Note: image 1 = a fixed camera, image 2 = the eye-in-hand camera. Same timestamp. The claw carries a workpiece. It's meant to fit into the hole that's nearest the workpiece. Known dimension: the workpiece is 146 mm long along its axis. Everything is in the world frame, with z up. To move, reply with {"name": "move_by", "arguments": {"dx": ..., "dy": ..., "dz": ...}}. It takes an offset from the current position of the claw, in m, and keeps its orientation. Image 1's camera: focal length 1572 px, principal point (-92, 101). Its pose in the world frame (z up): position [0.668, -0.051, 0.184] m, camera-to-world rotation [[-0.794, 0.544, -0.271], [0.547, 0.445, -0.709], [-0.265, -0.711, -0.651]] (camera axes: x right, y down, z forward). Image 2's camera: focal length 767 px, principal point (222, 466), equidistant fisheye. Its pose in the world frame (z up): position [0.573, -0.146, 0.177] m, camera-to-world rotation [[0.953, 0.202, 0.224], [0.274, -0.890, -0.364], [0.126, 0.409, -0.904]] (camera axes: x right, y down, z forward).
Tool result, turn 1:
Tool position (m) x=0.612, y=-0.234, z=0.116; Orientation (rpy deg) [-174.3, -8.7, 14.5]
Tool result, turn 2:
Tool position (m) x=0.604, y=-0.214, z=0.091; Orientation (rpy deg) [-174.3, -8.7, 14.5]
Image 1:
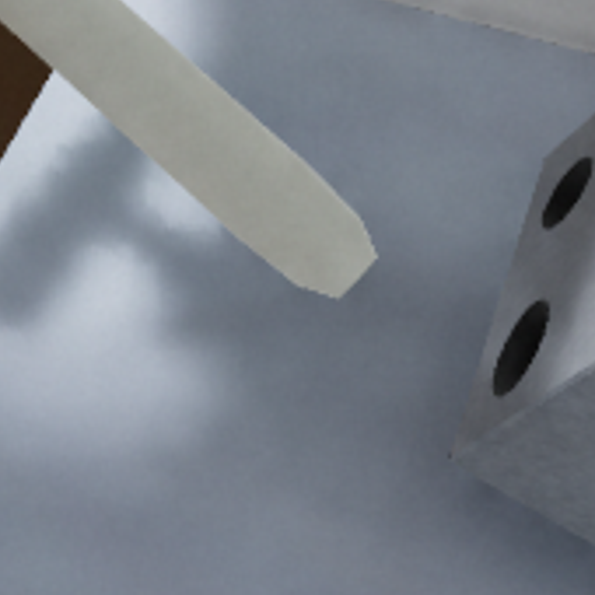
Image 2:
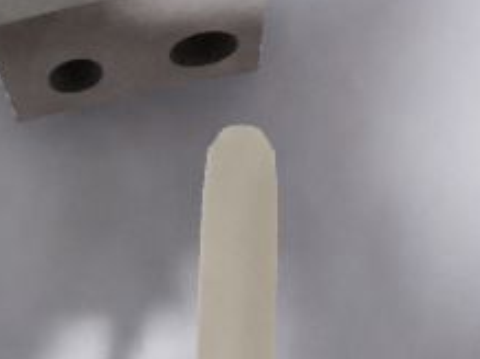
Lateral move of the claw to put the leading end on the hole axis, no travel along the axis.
{"name": "move_by", "arguments": {"dx": -0.002, "dy": -0.001, "dz": 0.001}}
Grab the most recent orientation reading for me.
[-174.3, -8.7, 14.5]
